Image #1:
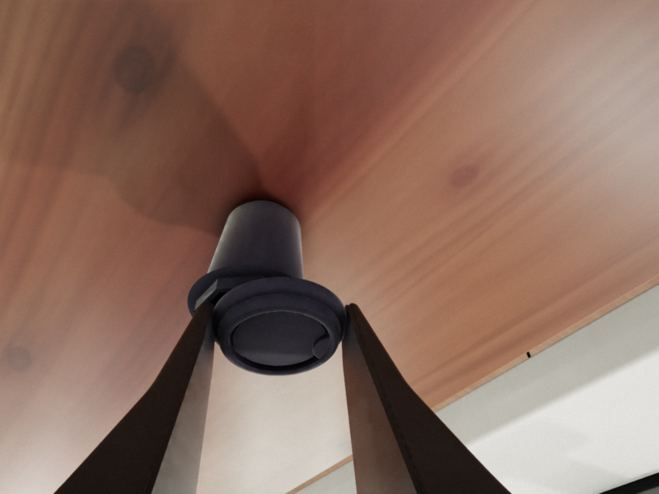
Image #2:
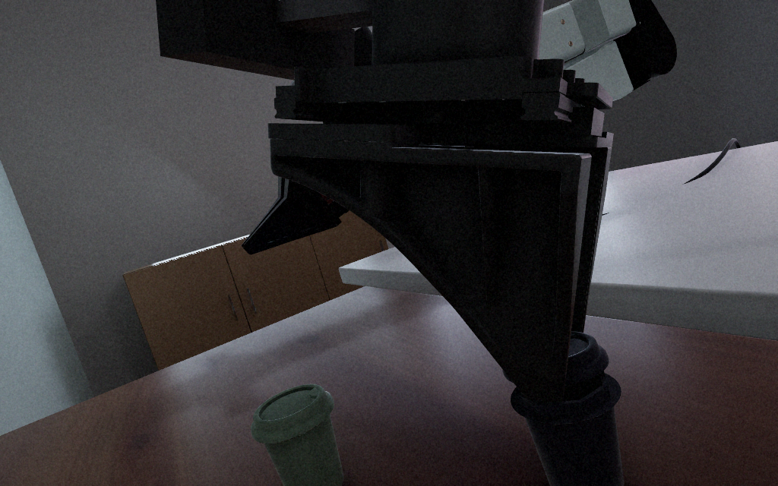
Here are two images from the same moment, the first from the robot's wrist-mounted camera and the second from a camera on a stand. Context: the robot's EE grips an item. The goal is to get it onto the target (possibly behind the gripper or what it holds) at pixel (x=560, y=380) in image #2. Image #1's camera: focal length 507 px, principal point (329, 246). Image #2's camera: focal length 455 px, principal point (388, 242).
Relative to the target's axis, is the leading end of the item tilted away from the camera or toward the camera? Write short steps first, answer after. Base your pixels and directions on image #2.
If it were straight, the item would be seen about 64° from end-on
It's seen about 68° from end-on
Its tail end leans 68 - 64 = 4° away from the camera, so its leading end points toward the camera
Answer: Toward
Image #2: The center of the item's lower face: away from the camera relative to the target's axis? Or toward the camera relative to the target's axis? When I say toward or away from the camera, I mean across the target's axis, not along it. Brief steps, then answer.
Image #2: leading end at (554, 365), target at (560, 380)
Image #1: leading end at (279, 321), target at (250, 321)
Let g be the gap along the axis, d the offset away from image #2's camera, and s the offset to the right in image #2
s ≈ -0.7 mm
In image #2 it looks 5.5 mm out along the axis: 0.88 g + 0.47 d = 5.5
In image #1 it looks 7.7 mm across the axis (right is positive): 0.93 d + 0.36 s = 7.7
Solving: g = 1.7 mm, d = 8.6 mm
Answer: Away
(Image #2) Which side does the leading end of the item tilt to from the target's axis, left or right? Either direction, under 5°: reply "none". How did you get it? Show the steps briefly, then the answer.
Leading end at (554, 365)
10 mm back along its center line: (547, 338)
If it were straight, that would be at (547, 339)
The difference has a component of 0.5 px right
At about 2.95 px/mm, that's 0.5 / 2.95 = 0.2 mm
Its tail end leans asin(0.2 / 10) = 1° that way, so its leading end points left
Answer: none
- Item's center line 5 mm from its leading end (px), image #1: (279, 337)
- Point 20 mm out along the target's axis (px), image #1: (241, 386)
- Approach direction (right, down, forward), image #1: [0.00, -0.69, 0.72]
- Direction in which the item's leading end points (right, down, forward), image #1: [-0.07, -0.69, 0.72]
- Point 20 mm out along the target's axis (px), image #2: (546, 325)
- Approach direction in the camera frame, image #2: [0.28, 0.95, 0.13]
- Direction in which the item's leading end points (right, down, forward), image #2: [0.24, 0.97, 0.06]
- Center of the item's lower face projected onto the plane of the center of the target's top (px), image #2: (555, 369)
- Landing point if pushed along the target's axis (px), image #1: (280, 316)
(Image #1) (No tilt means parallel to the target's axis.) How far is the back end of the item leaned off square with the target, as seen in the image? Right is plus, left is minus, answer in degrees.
4°
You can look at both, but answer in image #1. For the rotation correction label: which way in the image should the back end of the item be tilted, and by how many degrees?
Left, 4°
